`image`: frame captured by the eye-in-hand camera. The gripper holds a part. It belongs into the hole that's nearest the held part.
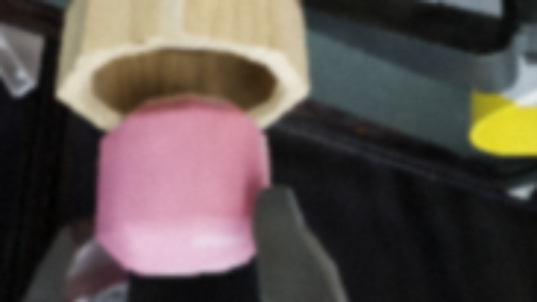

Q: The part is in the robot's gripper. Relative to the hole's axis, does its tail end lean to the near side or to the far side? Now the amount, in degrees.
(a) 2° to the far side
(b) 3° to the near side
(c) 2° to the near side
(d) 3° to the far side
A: d
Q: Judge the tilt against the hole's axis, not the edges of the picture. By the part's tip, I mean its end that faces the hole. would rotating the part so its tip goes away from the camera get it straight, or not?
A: yes
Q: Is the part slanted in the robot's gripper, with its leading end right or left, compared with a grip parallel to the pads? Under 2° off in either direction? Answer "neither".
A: neither
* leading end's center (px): (184, 114)
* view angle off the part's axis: 70°
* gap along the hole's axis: 2.7 mm
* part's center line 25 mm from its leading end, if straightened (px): (182, 263)
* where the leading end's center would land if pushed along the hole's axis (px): (185, 99)
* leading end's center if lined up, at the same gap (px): (183, 109)
